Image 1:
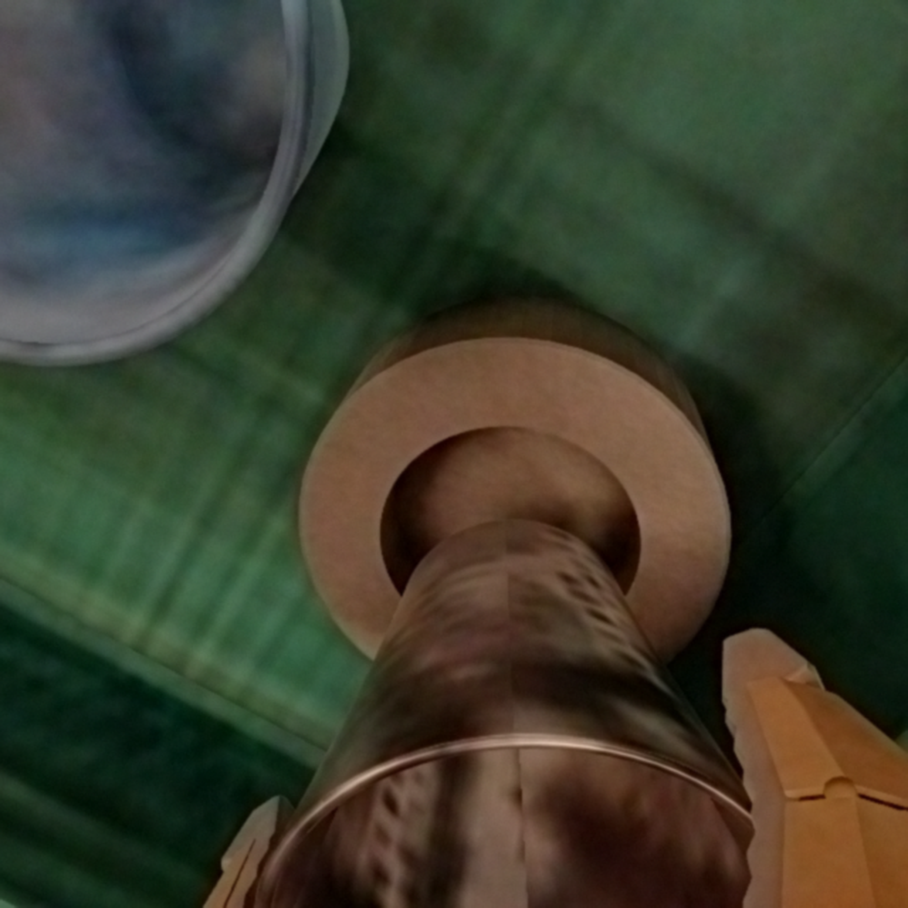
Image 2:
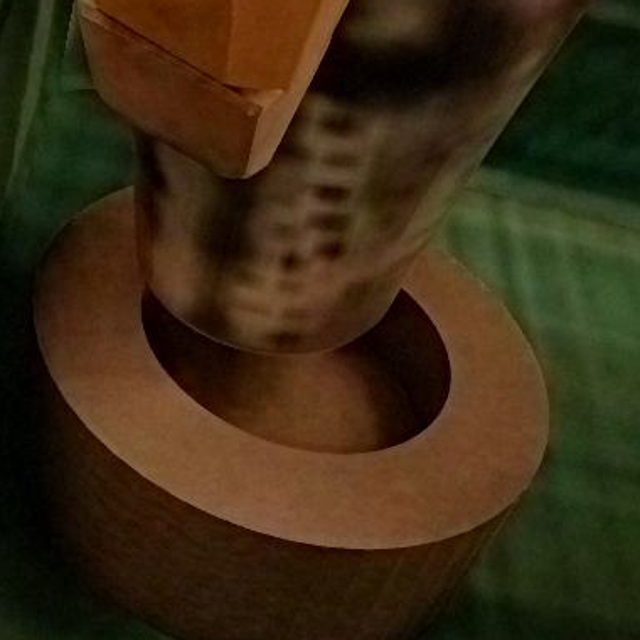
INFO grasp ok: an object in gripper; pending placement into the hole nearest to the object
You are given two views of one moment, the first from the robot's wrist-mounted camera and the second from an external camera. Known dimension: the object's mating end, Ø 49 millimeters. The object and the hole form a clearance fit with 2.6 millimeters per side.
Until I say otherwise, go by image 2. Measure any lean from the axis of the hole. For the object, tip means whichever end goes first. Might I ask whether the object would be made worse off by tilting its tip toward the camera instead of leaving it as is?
No
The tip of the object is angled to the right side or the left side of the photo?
It is angled to the right side.
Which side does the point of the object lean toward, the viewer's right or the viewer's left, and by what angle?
The viewer's right, 3.4°
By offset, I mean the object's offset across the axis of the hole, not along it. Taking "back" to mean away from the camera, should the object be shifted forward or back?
forward
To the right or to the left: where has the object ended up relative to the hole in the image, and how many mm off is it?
To the left, 9.5 mm
